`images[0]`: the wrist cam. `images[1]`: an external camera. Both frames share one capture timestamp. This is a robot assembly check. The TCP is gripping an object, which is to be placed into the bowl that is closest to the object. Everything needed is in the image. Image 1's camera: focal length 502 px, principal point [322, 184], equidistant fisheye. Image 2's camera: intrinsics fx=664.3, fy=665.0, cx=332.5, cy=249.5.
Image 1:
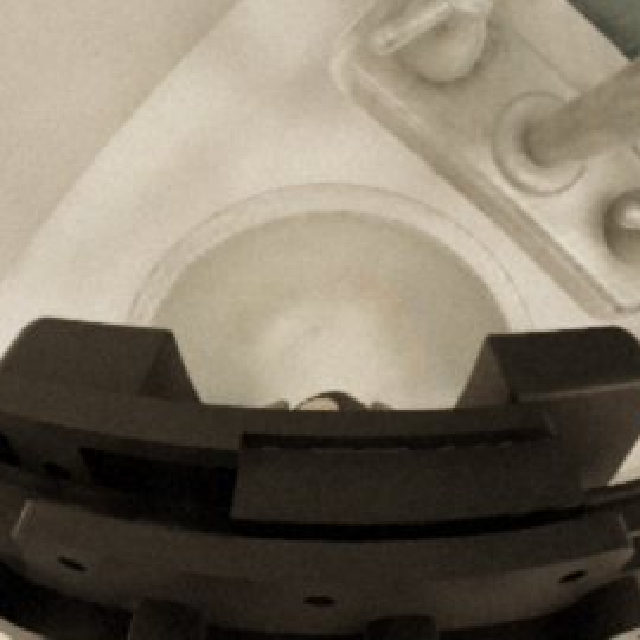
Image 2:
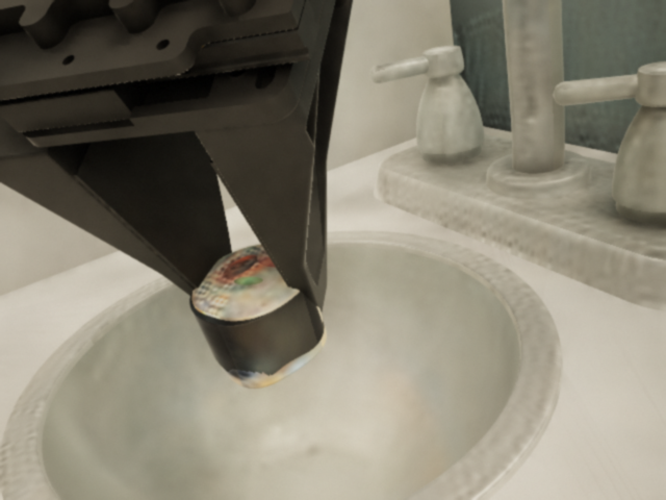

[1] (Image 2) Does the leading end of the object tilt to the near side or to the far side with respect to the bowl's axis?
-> far side

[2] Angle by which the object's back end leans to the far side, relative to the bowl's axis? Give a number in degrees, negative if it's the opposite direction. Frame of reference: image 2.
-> -6.4

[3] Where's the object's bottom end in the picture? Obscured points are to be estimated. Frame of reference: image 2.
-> [272, 348]

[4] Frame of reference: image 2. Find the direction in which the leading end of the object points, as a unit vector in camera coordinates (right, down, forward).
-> [0.22, 0.81, 0.54]

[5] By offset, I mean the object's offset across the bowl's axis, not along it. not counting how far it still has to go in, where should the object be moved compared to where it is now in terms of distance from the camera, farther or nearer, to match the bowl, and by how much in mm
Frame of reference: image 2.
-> farther, 6.8 mm

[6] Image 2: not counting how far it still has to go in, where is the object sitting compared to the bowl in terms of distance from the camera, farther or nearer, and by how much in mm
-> nearer, 6.8 mm

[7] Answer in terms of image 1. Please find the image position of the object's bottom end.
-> [333, 429]

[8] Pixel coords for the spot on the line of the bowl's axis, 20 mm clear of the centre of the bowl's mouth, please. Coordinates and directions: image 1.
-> [328, 428]

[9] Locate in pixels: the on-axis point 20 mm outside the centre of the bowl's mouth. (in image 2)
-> [263, 290]

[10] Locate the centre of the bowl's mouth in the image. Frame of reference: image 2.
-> [278, 347]

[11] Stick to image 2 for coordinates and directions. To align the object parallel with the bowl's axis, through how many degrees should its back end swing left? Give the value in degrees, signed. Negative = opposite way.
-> -4.3

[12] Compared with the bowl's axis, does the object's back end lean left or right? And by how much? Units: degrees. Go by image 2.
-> 4.3° left

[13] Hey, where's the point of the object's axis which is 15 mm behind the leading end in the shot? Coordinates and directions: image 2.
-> [257, 308]

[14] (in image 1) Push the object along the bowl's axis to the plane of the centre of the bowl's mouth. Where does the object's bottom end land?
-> [333, 425]

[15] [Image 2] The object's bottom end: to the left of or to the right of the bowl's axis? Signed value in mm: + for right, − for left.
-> -1.7

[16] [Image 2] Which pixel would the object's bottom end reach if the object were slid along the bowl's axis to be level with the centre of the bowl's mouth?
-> [275, 361]

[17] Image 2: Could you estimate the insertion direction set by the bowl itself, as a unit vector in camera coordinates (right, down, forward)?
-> [0.17, 0.88, 0.44]

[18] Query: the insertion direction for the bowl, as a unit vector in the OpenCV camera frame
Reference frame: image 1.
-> [0.01, 0.10, 0.99]

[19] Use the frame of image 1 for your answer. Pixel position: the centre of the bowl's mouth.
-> [328, 408]
